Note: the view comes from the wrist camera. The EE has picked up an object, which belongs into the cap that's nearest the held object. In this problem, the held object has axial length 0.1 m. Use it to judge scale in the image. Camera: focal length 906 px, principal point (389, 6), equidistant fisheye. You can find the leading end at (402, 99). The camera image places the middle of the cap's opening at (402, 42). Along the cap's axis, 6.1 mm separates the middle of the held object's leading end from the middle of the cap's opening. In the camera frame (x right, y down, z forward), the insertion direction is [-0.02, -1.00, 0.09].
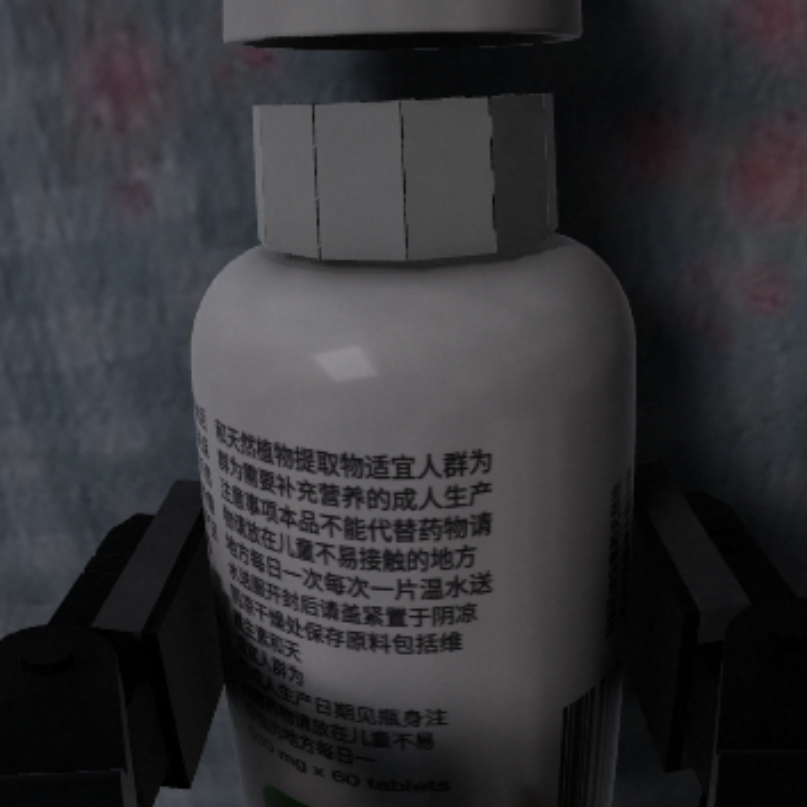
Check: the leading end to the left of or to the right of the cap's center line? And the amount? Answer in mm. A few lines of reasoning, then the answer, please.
Leading end at (402, 99), cap at (402, 42)
Gap along the axis ≈ 6.1 mm
Pushed straight in, it lands at (401, 43)
Its miss has a component of 1.3 px to the left
Scale that way ≈ 9.33 px/mm
Offset = 1.3 / 9.33 = 0.1 mm
Answer: 0.1 mm left
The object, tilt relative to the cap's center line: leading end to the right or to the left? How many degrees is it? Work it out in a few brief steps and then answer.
Leading end at (402, 99)
50 mm back along its center line: (417, 526)
If it were straight, that would be at (409, 524)
The difference has a component of 8.5 px to the right
At about 8.67 px/mm, that's 8.5 / 8.67 = 1.0 mm
Its back end leans asin(1.0 / 50) = 1° that way, so its leading end points to the left
Answer: 1° left
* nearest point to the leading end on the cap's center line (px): (403, 99)
